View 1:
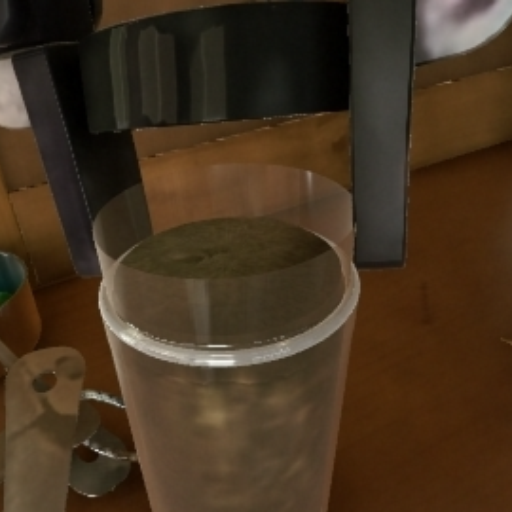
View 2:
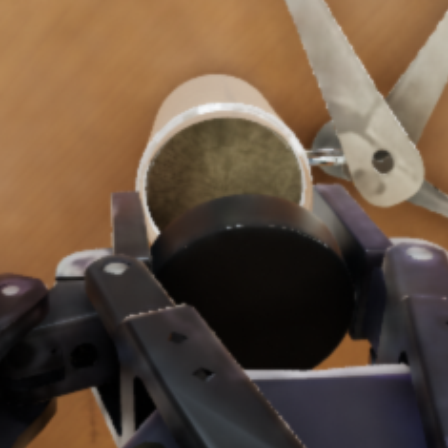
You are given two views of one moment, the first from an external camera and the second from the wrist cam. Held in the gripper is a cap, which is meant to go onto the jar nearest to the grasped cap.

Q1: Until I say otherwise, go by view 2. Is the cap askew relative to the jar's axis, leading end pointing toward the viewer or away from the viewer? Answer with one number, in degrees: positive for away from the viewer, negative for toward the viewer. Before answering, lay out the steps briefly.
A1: If it were straight, the cap would be seen about 23° from end-on
It's seen about 37° from end-on
Its tail end leans 37 - 23 = 14° away from the viewer, so its leading end points toward the viewer
Answer: -14
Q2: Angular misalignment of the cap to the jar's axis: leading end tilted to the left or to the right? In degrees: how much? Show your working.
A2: Leading end at [240, 279]
10 mm back along its center line: [247, 307]
If it were straight, that would be at [244, 297]
The difference has a component of 1.2 px to the right
At about 4.78 px/mm, that's 1.2 / 4.78 = 0.3 mm
Its tail end leans asin(0.3 / 10) = 2° that way, so its leading end points to the left
Answer: 2° left
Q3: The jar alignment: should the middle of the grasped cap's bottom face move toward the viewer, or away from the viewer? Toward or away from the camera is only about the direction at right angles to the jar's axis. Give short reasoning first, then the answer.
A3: View 2: leading end at [240, 279], jar at [223, 192]
View 1: leading end at [224, 121], jar at [224, 266]
Let g be the gap along the axis, d the offset away from view 2's camera, and s the offset to the right in view 2
s ≈ 0.5 mm
In view 2 it looks 20.0 mm out along the axis: 0.26 g + 0.97 d - 0.01 s = 20.0
In view 1 it looks 23.8 mm out along the axis: 0.86 g + 0.5 d + 0.06 s = 23.8
Solving: g = 18.5 mm, d = 15.7 mm
Answer: toward
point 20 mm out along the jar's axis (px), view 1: [217, 142]
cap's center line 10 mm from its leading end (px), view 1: [221, 52]
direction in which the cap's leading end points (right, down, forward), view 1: [0.08, 0.91, 0.40]
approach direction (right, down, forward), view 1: [0.10, 0.78, 0.62]
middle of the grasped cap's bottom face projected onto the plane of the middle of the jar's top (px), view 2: [235, 251]
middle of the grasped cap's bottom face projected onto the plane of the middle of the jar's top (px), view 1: [229, 223]
